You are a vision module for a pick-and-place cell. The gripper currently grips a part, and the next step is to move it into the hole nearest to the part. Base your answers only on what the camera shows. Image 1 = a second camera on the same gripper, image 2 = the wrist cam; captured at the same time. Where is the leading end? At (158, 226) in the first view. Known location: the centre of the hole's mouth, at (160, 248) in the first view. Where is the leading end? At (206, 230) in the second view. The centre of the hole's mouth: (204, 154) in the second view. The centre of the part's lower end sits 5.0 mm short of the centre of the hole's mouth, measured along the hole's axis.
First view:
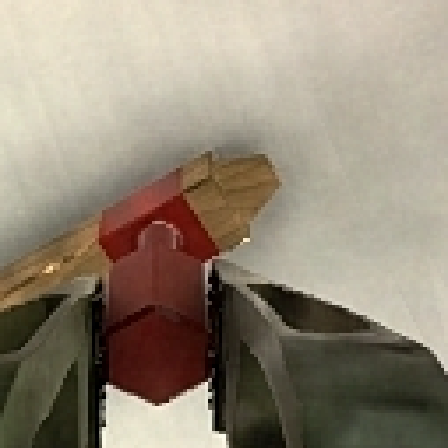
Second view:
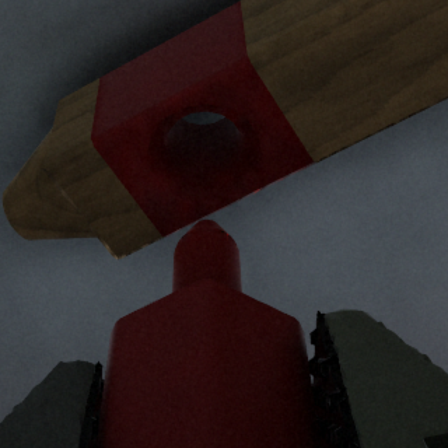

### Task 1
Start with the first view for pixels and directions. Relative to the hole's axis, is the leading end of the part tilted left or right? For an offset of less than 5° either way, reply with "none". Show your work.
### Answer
Leading end at (158, 226)
30 mm back along its center line: (156, 310)
If it were straight, that would be at (153, 298)
The difference has a component of 4.3 px right
At about 5.92 px/mm, that's 4.3 / 5.92 = 0.7 mm
Its back end leans asin(0.7 / 30) = 1° that way, so its leading end points left
Answer: none
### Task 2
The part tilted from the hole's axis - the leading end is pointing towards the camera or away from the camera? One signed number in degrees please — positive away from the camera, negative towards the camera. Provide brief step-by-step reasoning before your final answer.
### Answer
If it were straight, the part would be seen about 24° from end-on
It's seen about 28° from end-on
Its back end leans 28 - 24 = 4° away from the camera, so its leading end points towards the camera
Answer: -4
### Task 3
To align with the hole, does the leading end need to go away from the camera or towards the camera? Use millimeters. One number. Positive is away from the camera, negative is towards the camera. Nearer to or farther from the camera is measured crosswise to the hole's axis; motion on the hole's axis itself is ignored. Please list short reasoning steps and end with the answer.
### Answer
The first view: leading end at (158, 226), hole at (160, 248)
The second view: leading end at (206, 230), hole at (204, 154)
Let g be the gap along the axis, d the offset away from the first view's camera, and s the offset to the right in the first view
s ≈ -0.7 mm
In the first view it looks -4.1 mm out along the axis: 0.42 g + 0.91 d = -4.1
In the second view it looks 8.5 mm out along the axis: 0.53 g - 0.84 d - 0.09 s = 8.5
Solving: g = 5.1 mm, d = -6.8 mm
Answer: +6.8
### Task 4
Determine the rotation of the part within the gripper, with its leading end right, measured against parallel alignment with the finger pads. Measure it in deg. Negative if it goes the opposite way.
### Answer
-1
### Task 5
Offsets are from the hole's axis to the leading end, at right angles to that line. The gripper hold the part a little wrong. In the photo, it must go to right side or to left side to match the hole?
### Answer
Right side
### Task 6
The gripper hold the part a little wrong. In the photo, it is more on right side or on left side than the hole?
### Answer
Left side
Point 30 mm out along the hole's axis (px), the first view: (155, 320)
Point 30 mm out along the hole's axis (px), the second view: (211, 340)
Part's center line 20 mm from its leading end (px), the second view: (207, 345)
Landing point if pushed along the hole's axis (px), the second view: (205, 204)
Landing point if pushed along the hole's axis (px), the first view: (158, 216)
